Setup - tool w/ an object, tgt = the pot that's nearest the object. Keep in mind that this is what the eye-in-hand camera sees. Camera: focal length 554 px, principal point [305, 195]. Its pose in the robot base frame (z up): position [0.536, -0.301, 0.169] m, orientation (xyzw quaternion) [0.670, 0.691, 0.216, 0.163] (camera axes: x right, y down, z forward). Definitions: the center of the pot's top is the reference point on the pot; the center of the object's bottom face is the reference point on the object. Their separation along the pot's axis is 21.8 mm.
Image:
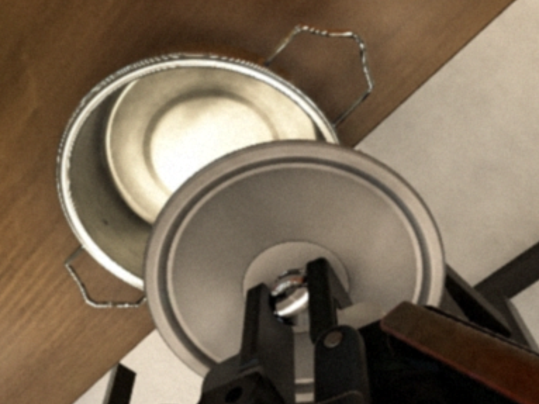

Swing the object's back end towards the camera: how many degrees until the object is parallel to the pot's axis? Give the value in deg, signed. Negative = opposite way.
-8.4
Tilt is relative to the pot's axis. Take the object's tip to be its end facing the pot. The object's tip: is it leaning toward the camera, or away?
away
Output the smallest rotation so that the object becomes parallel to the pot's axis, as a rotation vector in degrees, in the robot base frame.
[-2, 8, 0]
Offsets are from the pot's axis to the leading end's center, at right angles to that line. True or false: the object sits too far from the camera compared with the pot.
True
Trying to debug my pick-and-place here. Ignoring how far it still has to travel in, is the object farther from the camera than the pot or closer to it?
Farther
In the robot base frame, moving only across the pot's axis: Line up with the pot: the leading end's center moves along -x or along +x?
-x
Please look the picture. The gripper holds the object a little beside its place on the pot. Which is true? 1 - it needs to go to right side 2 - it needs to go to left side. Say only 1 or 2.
2
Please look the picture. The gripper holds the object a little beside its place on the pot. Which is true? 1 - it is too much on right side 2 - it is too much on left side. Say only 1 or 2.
1
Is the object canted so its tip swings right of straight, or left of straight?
Right
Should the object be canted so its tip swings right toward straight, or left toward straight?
Left
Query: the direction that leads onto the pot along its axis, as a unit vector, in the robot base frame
[0.00, 0.00, -1.00]
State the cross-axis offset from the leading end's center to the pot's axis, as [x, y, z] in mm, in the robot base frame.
[-16.6, -29.5, 0.0]
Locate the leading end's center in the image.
[293, 274]
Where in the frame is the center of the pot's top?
[206, 196]
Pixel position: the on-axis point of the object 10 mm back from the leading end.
[293, 291]
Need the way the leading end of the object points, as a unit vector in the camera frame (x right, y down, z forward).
[-0.04, -0.39, 0.92]
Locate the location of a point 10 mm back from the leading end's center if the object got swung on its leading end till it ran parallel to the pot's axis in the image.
[294, 294]
